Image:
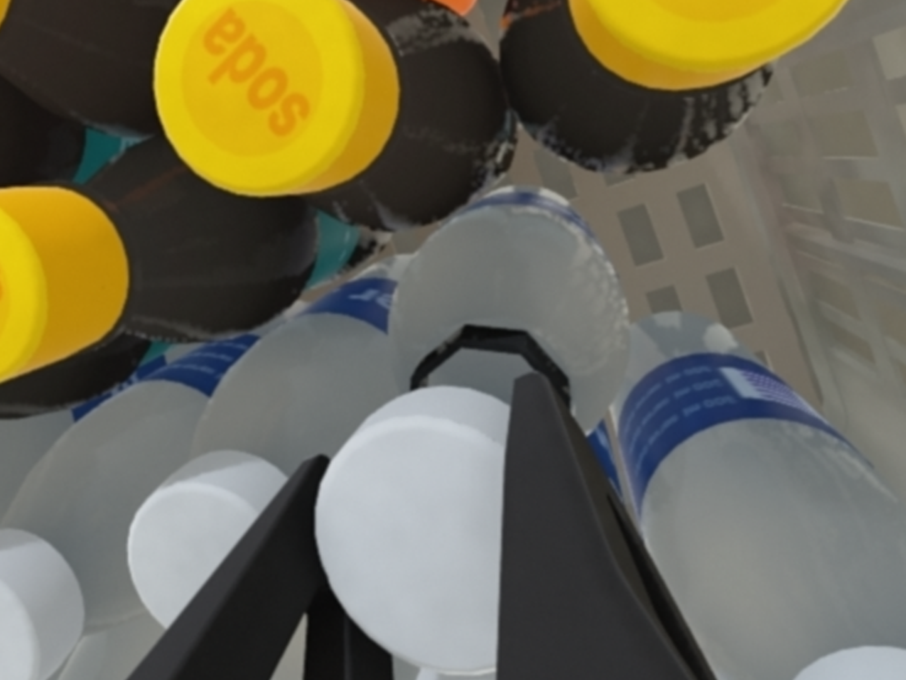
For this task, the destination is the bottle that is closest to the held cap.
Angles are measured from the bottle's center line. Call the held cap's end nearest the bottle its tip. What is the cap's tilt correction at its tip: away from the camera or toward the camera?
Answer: The tip needs 2° toward the camera.

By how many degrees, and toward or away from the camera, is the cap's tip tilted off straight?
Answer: 2 degrees, away from the camera.

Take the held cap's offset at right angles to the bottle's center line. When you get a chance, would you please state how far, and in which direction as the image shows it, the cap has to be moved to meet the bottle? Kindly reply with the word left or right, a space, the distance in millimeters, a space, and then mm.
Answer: right 2 mm

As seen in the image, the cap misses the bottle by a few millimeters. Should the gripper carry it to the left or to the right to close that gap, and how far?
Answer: To the right, 2 mm

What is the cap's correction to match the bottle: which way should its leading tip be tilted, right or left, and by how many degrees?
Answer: Left, 7 degrees

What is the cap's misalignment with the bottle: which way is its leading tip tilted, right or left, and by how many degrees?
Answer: Right, 7 degrees

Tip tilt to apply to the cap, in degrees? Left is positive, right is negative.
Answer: +7°

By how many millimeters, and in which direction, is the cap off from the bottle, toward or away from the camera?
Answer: 6 mm away from the camera

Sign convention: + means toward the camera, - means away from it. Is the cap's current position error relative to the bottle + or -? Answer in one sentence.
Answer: The error is -.
